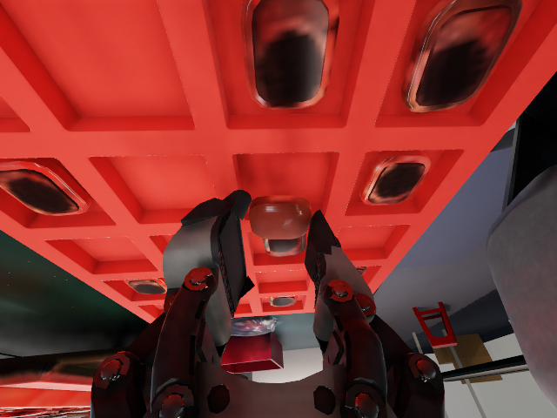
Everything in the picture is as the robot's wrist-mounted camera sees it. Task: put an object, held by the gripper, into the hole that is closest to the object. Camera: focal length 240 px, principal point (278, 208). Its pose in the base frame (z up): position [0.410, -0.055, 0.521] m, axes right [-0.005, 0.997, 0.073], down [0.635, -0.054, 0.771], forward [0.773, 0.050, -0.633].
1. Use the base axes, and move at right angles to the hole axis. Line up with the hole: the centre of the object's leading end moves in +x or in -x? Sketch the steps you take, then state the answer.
Move right ≈ 4.9 mm, along [-0.09, 1.00, 0.00]
Move away from the camera ≈ -8.6 mm, along [1.00, 0.09, 0.00]
x: 4.9 × -0.09 + -8.6 × 1.0 = -9.0 mm
Answer: -x

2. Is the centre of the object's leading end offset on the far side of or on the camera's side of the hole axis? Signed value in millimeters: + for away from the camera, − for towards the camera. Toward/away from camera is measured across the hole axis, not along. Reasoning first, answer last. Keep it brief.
Leading end at (279, 212), hole at (286, 190)
Gap along the axis ≈ 7.6 mm
Pushed straight in, it lands at (278, 202)
Its miss has a component of 10.2 px away from the camera
Scale that way ≈ 1.18 px/mm
Offset = 10.2 / 1.18 = 8.6 mm
Answer: 8.6

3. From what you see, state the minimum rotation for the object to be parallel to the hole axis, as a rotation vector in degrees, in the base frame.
[-4, -9, 0]

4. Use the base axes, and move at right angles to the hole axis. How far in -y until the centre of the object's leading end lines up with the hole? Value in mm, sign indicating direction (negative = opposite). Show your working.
Move right ≈ 4.9 mm, along [-0.09, 1.00, 0.00]
Move away from the camera ≈ -8.6 mm, along [1.00, 0.09, 0.00]
y: 4.9 × 1.0 + -8.6 × 0.09 = 4.1 mm
Answer: -4.1

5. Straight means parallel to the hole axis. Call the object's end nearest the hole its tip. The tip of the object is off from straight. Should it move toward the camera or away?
away

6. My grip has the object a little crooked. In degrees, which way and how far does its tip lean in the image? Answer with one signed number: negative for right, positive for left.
-5°
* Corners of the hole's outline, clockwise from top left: (231, 154), (342, 149), (324, 217), (243, 221)
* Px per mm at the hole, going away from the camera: 1.2
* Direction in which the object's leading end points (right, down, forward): [0.00, -0.86, 0.51]
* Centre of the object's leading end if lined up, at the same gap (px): (287, 201)
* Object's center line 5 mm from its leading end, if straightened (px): (280, 219)
